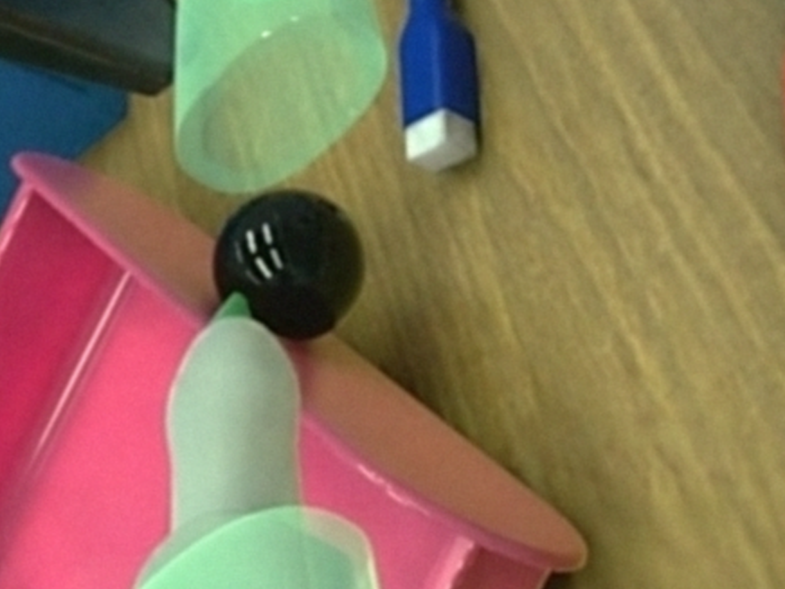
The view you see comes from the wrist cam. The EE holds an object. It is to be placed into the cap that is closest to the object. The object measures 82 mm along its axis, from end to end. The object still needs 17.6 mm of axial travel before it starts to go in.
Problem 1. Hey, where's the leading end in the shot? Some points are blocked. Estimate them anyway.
(227, 304)
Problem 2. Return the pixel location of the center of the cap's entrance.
(279, 108)
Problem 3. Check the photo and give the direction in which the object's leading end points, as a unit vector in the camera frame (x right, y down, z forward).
[-0.05, -0.71, 0.70]
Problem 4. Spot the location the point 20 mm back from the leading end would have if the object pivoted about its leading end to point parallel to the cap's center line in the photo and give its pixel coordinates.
(239, 466)
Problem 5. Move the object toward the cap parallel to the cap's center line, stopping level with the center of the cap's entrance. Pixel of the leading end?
(218, 183)
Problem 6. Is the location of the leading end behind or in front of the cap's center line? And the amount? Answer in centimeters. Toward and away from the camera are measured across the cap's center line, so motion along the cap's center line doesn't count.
0.91 cm behind
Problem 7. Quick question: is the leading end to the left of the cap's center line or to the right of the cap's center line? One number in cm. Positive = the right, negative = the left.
-0.69
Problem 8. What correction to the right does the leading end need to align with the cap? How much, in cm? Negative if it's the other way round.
0.69
